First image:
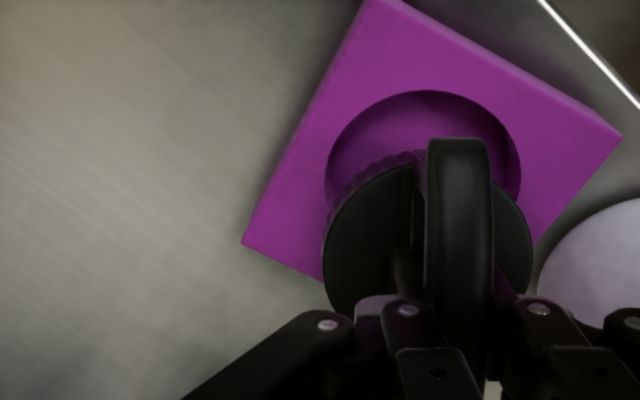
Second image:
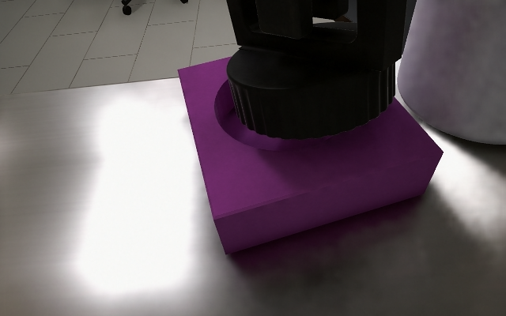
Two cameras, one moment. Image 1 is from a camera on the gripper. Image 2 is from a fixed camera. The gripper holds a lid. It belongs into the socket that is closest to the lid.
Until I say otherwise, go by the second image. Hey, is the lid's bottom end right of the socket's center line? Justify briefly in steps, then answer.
Leading end at (311, 96), socket at (283, 98)
Gap along the axis ≈ 11.6 mm
Pushed straight in, it lands at (311, 115)
Its miss has a component of 27.7 px right
Scale that way ≈ 2.08 px/mm
Offset = 27.7 / 2.08 = 13.3 mm
Answer: Yes

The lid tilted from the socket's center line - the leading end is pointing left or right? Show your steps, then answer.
Leading end at (311, 96)
20 mm back along its center line: (306, 53)
If it were straight, that would be at (313, 57)
The difference has a component of 6.2 px left
At about 2.49 px/mm, that's 6.2 / 2.49 = 2.5 mm
Its tail end leans asin(2.5 / 20) = 7° that way, so its leading end points right
Answer: Right

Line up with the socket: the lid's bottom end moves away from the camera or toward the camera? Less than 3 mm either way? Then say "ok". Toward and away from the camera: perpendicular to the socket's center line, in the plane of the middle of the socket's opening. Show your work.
The second image: leading end at (311, 96), socket at (283, 98)
The first image: leading end at (418, 245), socket at (420, 184)
Let g be the gap along the axis, d the offset away from the second image's camera, and s the offset to the right in the second image
s ≈ 13.3 mm
In the second image it looks 0.3 mm out along the axis: 0.77 g + 0.64 d - 0.03 s = 0.3
In the first image it looks -4.8 mm across the axis (right is positive): 0.88 d + 0.48 s = -4.8
Solving: g = 11.5 mm, d = -12.7 mm
Answer: Away

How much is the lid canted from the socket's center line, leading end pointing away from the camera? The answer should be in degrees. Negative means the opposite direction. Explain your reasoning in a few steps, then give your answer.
If it were straight, the lid would be seen about 51° from end-on
It's seen about 62° from end-on
Its tail end leans 62 - 51 = 11° away from the camera, so its leading end points toward the camera
Answer: -11
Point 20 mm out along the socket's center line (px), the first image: (425, 211)
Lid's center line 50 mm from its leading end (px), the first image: (446, 303)
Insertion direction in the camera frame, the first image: [0.08, -0.45, 0.89]
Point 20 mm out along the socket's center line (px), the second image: (282, 64)
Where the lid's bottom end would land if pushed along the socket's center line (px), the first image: (415, 229)

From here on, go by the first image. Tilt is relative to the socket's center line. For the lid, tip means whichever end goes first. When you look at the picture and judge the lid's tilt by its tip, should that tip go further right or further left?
The tip should go further right.

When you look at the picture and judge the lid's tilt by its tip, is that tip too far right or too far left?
The tip is too far left.

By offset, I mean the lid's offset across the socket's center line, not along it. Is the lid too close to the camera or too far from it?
Too far

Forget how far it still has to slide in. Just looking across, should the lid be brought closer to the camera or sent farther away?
closer
